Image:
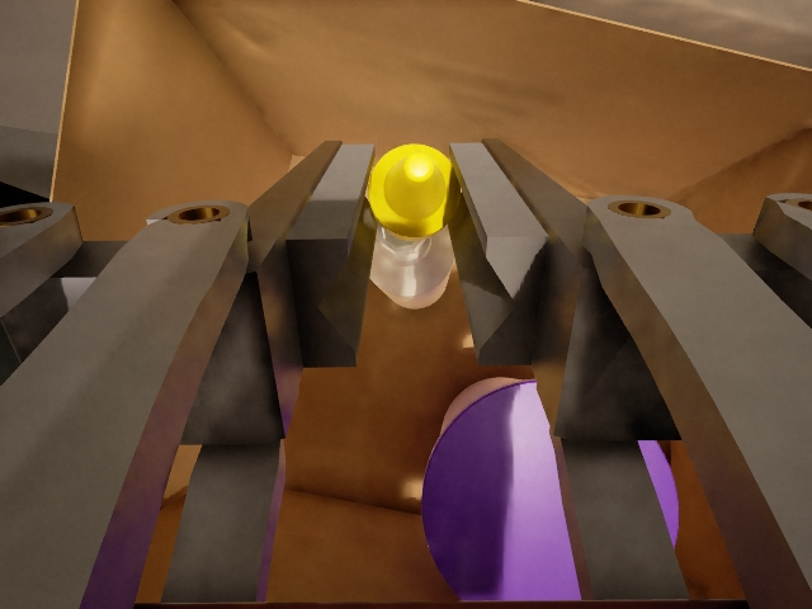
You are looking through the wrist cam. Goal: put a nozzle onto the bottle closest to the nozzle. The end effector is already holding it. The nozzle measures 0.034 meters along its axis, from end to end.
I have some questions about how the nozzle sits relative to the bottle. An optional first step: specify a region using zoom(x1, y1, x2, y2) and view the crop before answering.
zoom(300, 70, 530, 300)
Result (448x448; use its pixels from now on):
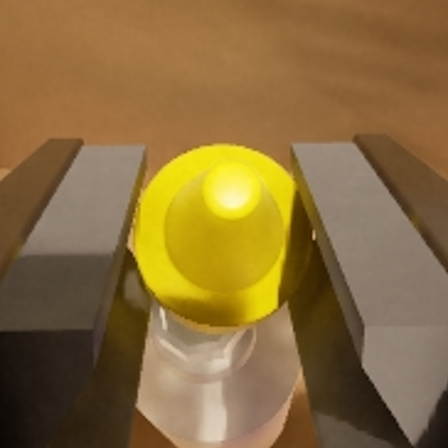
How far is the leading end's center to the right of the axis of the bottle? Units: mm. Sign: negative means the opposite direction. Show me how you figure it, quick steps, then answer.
Leading end at (220, 252), bottle at (197, 307)
Gap along the axis ≈ 31.5 mm
Pushed straight on, it lands at (228, 308)
Its miss has a component of 31.0 px to the right
Scale that way ≈ 6.43 px/mm
Offset = 31.0 / 6.43 = 4.8 mm
Answer: 4.8
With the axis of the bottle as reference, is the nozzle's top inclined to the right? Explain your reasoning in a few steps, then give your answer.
Leading end at (220, 252)
30 mm back along its center line: (230, 197)
If it were straight, that would be at (206, 160)
The difference has a component of 23.8 px to the right
At about 11.0 px/mm, that's 23.8 / 11.0 = 2.2 mm
Its top leans asin(2.2 / 30) = 4° that way, so its leading end points to the left
Answer: yes
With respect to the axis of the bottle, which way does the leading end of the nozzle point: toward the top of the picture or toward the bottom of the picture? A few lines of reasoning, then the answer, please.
Leading end at (220, 252)
30 mm back along its center line: (230, 197)
If it were straight, that would be at (206, 160)
The difference has a component of 37.0 px toward the bottom of the picture
At about 10.84 px/mm, that's 37.0 / 10.84 = 3.4 mm
Its top leans asin(3.4 / 30) = 7° that way, so its leading end points toward the top of the picture
Answer: up
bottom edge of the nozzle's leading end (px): (220, 334)
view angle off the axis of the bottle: 13°
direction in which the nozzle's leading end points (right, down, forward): [-0.02, -0.05, 1.00]
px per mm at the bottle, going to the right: 6.4
